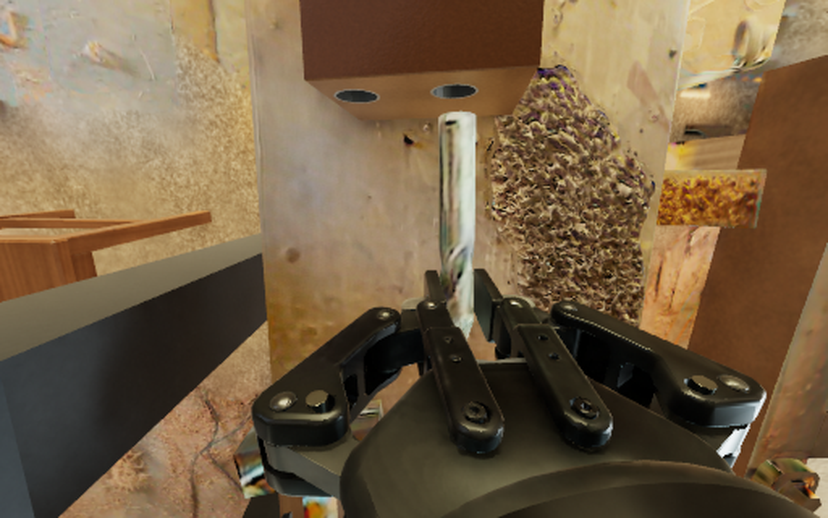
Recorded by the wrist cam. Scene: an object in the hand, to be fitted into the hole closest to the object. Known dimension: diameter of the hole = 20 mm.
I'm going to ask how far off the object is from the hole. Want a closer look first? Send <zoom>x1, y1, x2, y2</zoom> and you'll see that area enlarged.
<zoom>370, 20, 560, 210</zoom>
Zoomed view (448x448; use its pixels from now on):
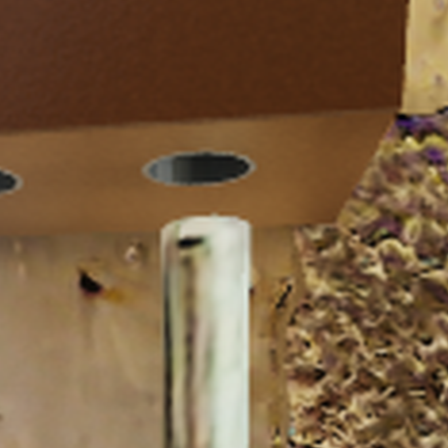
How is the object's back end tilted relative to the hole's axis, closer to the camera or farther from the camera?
Closer
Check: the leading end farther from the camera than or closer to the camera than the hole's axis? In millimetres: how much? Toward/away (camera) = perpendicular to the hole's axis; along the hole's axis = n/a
Can't tell exactly from this view: probably between 3.0 mm closer and 8.0 mm farther. A closer look or another angle would help.
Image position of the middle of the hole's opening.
[198, 169]
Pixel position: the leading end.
[205, 230]
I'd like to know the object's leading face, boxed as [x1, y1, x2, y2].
[161, 215, 249, 242]
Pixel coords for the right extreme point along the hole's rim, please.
[250, 167]
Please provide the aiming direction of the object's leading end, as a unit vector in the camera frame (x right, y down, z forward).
[-0.01, -0.99, -0.12]
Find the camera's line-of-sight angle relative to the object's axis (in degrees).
74
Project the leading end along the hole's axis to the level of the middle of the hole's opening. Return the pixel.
[206, 170]
